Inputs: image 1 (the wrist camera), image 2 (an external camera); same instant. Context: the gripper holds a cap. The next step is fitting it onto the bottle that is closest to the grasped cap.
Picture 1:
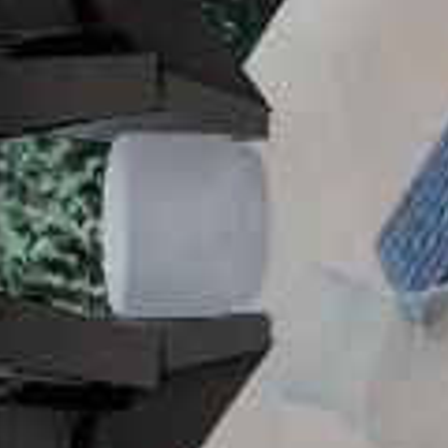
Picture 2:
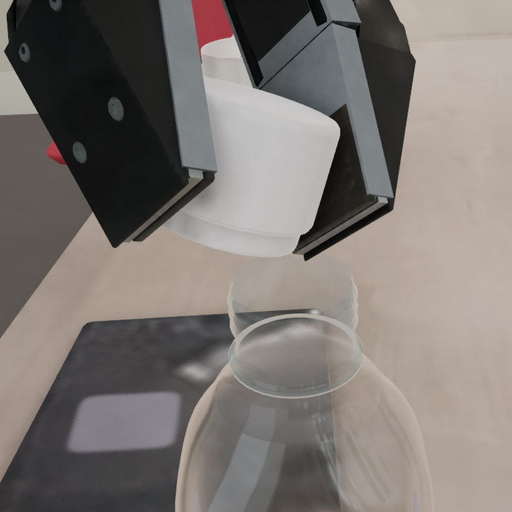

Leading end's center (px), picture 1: [246, 225]
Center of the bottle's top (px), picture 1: [304, 331]
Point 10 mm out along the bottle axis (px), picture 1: [257, 313]
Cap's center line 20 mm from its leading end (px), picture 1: [138, 224]
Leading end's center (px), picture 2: [221, 225]
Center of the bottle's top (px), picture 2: [292, 288]
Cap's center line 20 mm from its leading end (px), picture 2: [251, 123]
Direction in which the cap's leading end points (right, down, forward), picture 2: [-0.28, 0.90, 0.32]
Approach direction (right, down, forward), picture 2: [0.07, 0.87, 0.49]
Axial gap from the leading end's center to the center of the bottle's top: 18 mm
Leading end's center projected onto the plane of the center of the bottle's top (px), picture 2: [230, 308]
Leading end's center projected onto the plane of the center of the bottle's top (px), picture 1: [331, 262]

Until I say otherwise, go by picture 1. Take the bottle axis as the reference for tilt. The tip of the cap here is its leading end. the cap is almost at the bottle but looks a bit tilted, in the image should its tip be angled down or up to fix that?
its tip should be angled down.

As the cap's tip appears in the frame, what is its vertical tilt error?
Tip tilted up

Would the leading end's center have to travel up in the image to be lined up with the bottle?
No

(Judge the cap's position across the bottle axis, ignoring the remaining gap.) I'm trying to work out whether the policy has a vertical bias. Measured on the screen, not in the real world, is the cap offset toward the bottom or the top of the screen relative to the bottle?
Top

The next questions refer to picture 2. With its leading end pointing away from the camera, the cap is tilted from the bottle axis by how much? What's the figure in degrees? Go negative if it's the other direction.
-10

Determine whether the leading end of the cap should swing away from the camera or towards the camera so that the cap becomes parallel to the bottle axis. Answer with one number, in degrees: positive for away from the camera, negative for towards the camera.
10
